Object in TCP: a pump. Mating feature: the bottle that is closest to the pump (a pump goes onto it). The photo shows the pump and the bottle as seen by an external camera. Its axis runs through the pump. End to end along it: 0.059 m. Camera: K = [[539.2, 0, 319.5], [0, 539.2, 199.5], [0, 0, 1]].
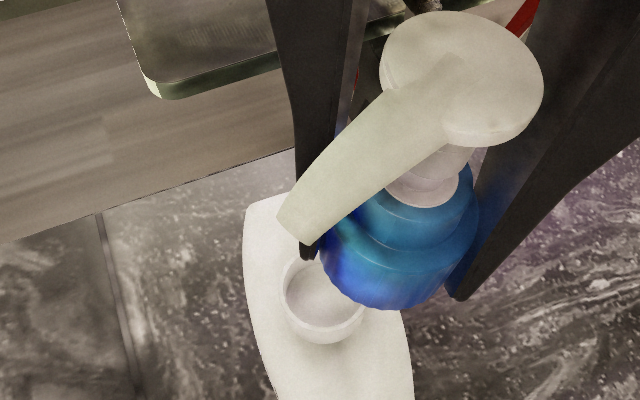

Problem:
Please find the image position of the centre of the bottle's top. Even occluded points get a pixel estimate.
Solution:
(323,286)
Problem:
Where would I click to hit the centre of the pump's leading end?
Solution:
(383,248)
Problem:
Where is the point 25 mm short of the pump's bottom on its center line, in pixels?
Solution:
(408,193)
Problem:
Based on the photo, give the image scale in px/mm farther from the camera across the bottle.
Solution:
3.4
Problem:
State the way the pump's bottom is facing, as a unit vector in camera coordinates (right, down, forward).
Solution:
[-0.08, 0.49, 0.87]
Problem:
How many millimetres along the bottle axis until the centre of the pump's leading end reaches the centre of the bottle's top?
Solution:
34 mm
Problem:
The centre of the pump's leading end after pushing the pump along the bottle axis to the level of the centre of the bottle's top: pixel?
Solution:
(370,294)
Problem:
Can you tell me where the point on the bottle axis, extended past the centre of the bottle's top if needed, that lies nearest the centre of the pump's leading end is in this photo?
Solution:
(325,239)
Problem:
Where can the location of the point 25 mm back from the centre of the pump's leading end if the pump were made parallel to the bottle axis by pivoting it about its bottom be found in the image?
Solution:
(398,196)
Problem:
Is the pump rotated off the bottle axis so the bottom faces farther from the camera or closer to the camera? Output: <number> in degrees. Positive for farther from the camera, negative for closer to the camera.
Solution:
-3
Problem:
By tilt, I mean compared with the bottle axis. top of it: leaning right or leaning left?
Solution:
right
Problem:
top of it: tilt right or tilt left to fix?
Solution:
left
